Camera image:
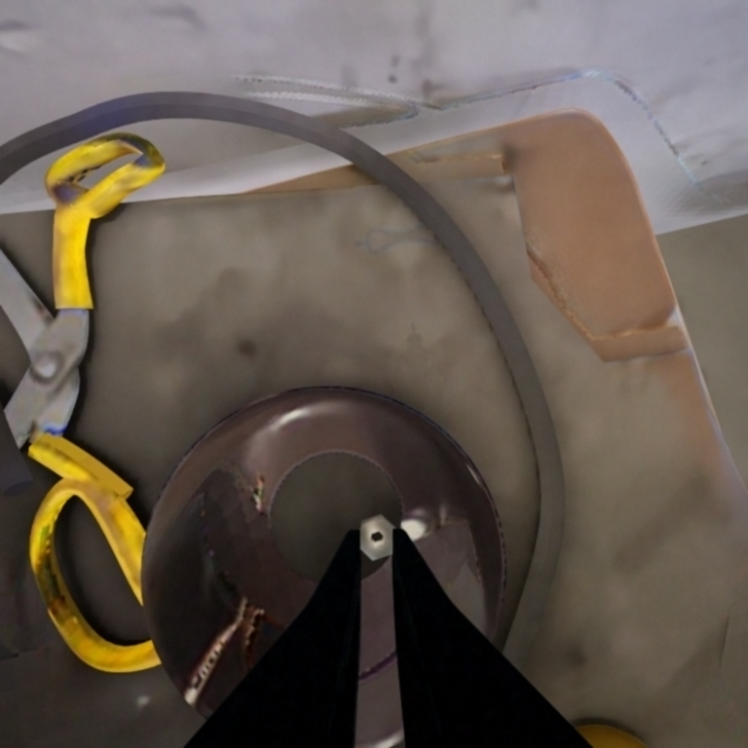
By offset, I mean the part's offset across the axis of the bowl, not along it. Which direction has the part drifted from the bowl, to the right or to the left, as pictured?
It has drifted to the right.
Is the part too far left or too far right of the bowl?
right
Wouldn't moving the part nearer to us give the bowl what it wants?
No
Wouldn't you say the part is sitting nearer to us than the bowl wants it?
Yes
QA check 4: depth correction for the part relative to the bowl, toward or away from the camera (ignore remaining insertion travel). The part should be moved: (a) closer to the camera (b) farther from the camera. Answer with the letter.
b
